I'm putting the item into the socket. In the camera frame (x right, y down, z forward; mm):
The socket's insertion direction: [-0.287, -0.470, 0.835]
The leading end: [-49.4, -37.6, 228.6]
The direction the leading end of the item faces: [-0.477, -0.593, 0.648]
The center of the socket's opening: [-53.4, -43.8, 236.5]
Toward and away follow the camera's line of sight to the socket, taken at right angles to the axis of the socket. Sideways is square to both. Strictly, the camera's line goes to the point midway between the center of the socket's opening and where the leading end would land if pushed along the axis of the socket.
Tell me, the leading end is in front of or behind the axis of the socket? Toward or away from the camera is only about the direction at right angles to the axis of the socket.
behind

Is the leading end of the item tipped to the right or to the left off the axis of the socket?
left

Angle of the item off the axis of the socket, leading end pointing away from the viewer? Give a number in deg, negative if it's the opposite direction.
-14

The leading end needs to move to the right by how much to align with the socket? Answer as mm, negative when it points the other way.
-0.8
